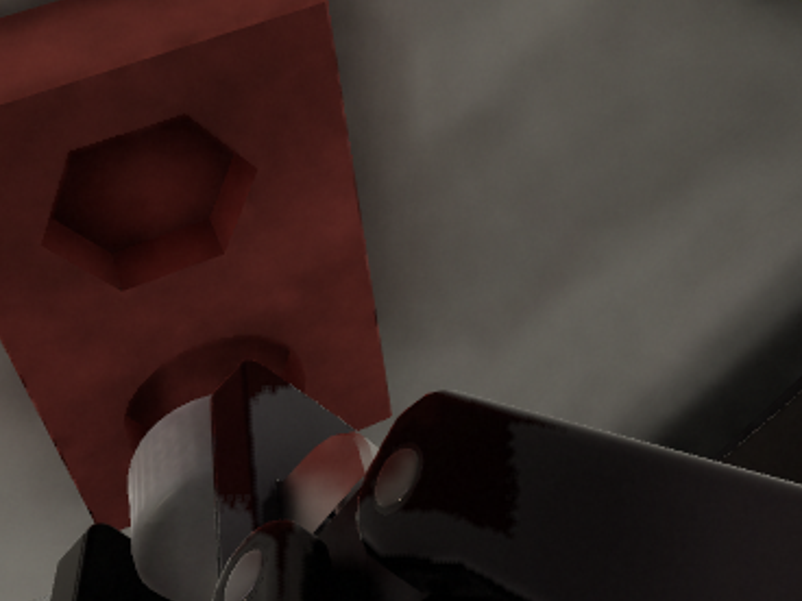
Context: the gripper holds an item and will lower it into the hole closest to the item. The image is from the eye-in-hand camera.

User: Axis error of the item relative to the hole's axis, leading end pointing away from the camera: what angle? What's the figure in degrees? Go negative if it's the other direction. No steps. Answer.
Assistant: 14.7
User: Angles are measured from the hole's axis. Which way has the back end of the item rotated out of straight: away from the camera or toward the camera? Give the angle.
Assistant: Toward the camera, 14.7°
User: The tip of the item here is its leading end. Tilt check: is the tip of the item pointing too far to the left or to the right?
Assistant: right
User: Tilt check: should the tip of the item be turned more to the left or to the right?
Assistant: left
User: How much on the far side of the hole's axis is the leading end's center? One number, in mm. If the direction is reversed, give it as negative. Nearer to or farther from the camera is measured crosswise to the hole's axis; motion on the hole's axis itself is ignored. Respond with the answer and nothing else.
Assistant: -5.1
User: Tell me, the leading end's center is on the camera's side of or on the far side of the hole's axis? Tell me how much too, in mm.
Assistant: Camera's side, 5.1 mm
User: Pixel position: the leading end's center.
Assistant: (228, 474)
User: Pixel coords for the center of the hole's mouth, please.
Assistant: (217, 404)
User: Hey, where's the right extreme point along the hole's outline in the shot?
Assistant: (305, 369)
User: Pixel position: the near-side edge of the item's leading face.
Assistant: (204, 396)
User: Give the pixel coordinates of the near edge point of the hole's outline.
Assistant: (197, 345)
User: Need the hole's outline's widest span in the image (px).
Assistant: 192 px
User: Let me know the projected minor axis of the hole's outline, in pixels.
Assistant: 118 px
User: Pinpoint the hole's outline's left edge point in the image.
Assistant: (126, 441)
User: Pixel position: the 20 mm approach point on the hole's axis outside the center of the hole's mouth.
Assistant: (256, 515)
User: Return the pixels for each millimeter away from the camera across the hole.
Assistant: 4.1
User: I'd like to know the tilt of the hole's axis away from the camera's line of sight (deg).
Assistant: 52.5°
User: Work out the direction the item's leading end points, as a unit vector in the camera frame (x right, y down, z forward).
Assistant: [-0.20, -0.36, 0.91]
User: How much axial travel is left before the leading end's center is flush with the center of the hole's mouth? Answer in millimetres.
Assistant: 15.5 mm
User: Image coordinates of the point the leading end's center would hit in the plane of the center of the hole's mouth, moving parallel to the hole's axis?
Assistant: (199, 389)
